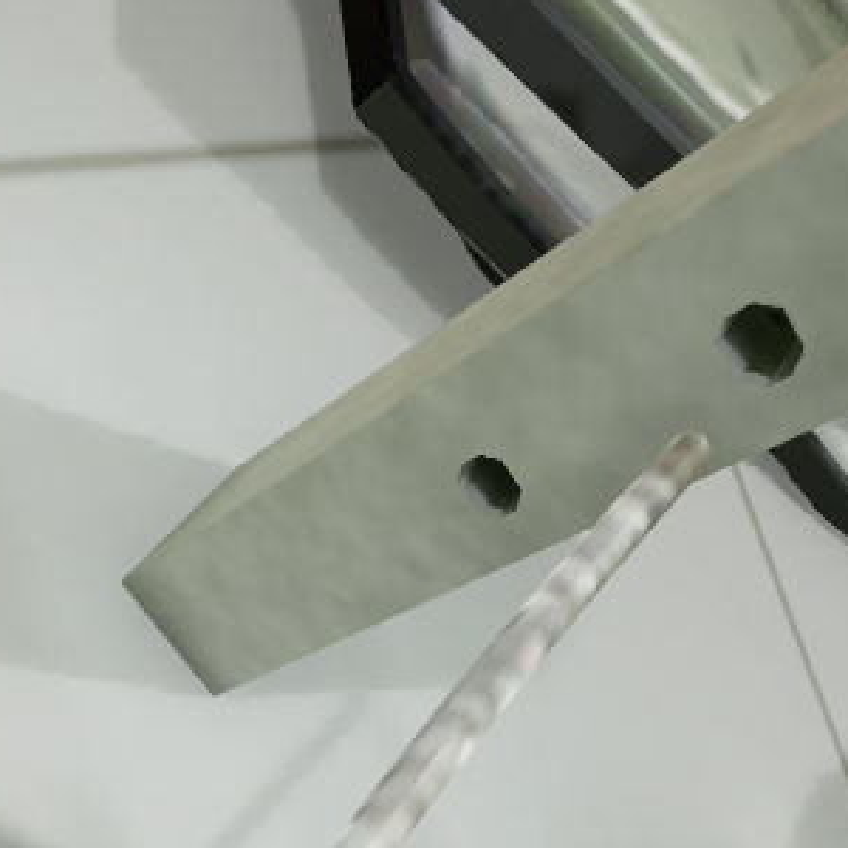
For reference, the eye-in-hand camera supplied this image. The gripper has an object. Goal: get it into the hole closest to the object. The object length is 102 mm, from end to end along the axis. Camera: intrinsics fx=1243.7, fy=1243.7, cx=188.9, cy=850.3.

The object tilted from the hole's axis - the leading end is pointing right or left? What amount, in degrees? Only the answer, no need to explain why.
Right, 1.3°
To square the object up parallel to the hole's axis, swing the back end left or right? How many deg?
Right, 1.3°
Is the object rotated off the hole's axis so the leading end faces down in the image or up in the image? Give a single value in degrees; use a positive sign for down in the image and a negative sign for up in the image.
-0.6
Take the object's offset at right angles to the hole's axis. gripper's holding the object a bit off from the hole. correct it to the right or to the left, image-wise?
to the right
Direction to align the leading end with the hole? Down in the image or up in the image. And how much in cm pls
Up, 0.4 cm
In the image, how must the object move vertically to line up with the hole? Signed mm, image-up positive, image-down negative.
+4 mm
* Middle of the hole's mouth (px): (759, 346)
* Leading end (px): (691, 449)
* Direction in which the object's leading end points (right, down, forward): [0.56, -0.67, 0.49]
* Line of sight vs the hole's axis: 28.7°
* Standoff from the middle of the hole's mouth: 1.3 cm
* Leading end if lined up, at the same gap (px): (712, 416)
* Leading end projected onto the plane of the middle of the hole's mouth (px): (738, 378)
